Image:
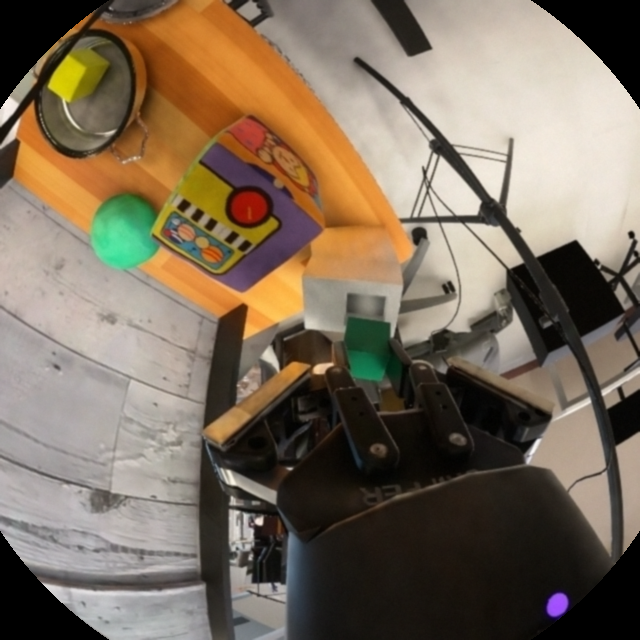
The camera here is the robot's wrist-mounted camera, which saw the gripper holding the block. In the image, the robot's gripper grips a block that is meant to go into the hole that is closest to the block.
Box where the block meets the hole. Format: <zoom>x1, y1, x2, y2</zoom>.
<zoom>300, 250, 440, 390</zoom>
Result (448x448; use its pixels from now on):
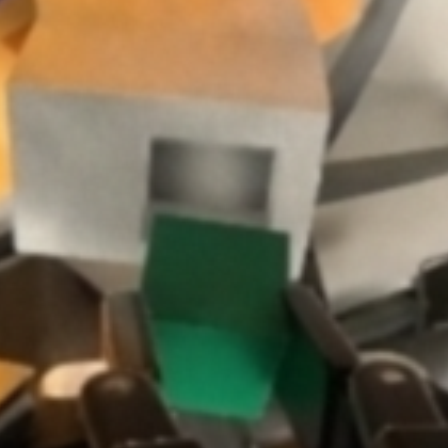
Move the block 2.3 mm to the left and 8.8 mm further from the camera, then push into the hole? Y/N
No. That move goes the wrong way. Tilt the block's back end 7° nearer to the camera, pivoting on its leading end. Twist it 3° anticlockwise, as seen from its back end. Shift the block 2.3 mm to the left and 8.8 mm nearer to the camera. Then slide it straight in.
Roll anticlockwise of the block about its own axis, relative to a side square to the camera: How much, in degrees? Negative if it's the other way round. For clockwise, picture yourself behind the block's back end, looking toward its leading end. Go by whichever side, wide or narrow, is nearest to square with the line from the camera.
-4
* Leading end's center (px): [213, 266]
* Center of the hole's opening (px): [208, 197]
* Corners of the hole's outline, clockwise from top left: [144, 135], [283, 148], [266, 254], [139, 242]
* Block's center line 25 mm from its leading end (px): [204, 356]
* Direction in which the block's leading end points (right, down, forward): [0.19, -0.69, 0.69]
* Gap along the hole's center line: 13.9 mm
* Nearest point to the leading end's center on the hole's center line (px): [205, 235]
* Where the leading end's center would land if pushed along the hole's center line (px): [216, 228]
